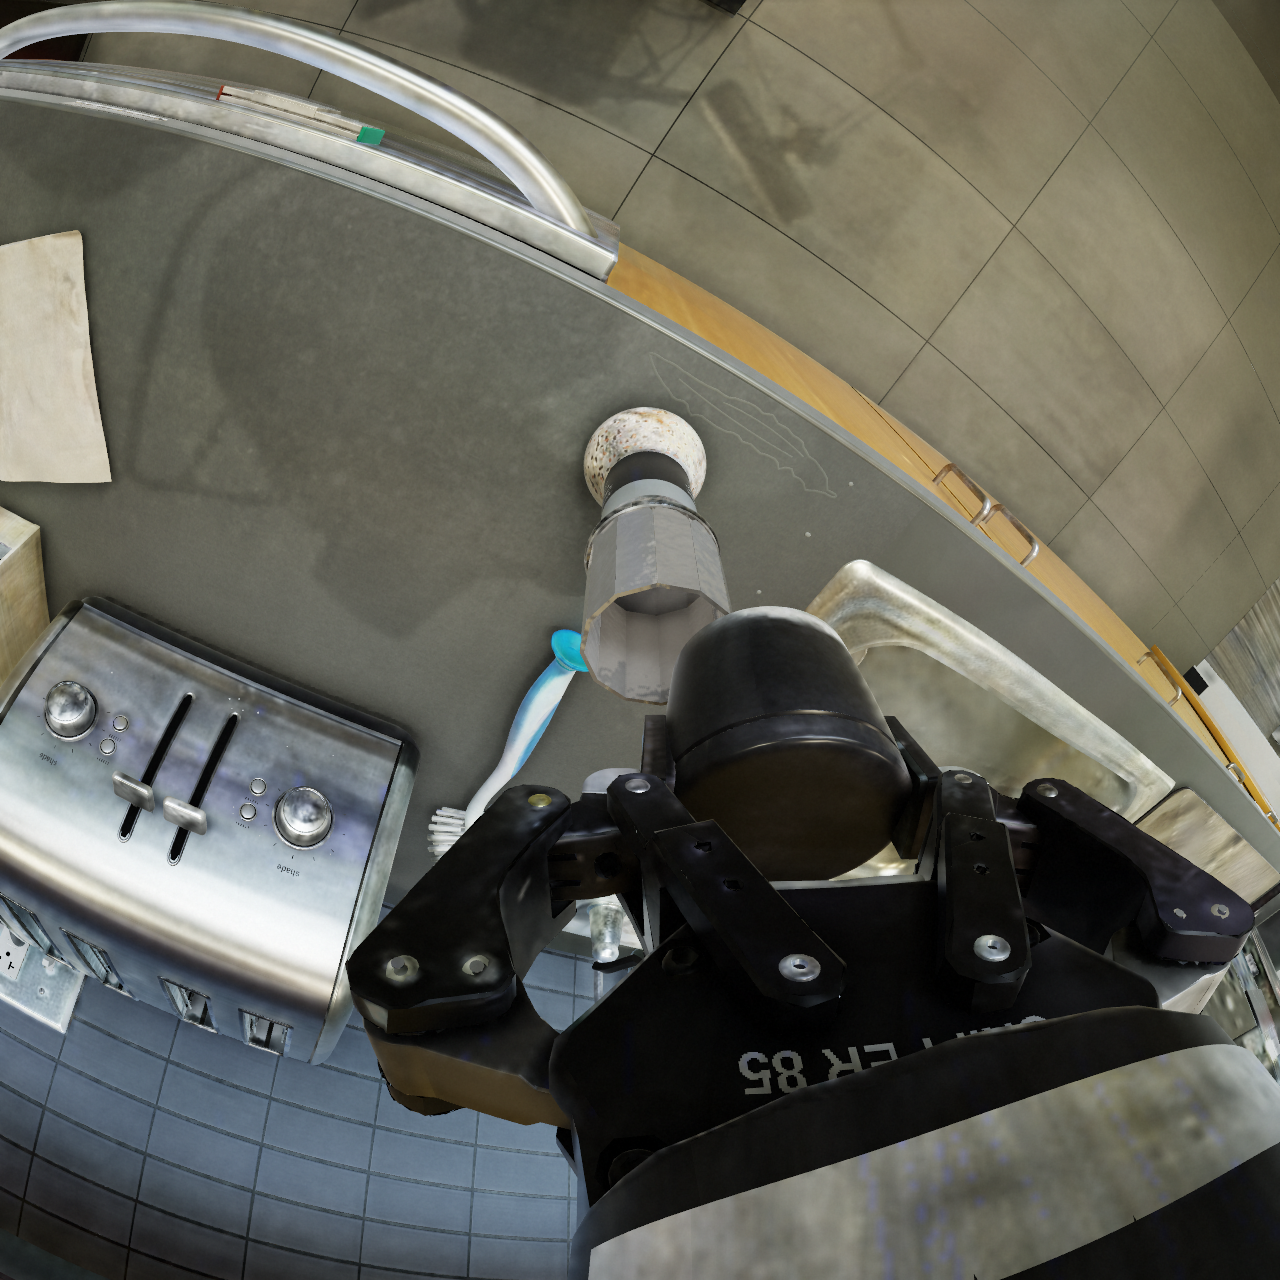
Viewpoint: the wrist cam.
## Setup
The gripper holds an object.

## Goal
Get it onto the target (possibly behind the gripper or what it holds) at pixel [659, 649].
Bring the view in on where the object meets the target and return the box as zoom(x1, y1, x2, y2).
zoom(540, 340, 1140, 940)
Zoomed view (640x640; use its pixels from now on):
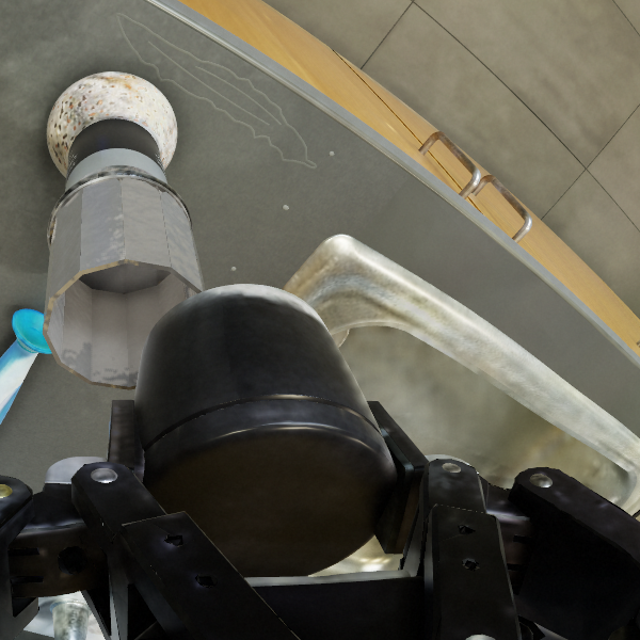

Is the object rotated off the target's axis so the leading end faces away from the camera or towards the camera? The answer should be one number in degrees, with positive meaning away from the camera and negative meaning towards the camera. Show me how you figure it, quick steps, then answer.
If it were straight, the object would be seen about 44° from end-on
It's seen about 42° from end-on
Its rear end leans 44 - 42 = 2° towards the camera, so its leading end points away from the camera
Final answer: 2

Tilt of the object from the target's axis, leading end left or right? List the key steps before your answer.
Leading end at [236, 360]
50 mm back along its center line: [259, 516]
If it were straight, that would be at [270, 519]
The difference has a component of 10.4 px left
At about 4.68 px/mm, that's 10.4 / 4.68 = 2.2 mm
Its rear end leans asin(2.2 / 50) = 3° that way, so its leading end points right
Final answer: Right

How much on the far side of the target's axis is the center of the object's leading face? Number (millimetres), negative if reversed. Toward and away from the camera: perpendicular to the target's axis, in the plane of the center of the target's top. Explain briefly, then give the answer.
Leading end at [236, 360], target at [127, 329]
Gap along the axis ≈ 22.2 mm
Pushed straight on, it lands at [223, 307]
Its miss has a component of 7.5 px towards the camera
Scale that way ≈ 2.67 px/mm
Offset = 7.5 / 2.67 = 2.8 mm
Final answer: -2.8
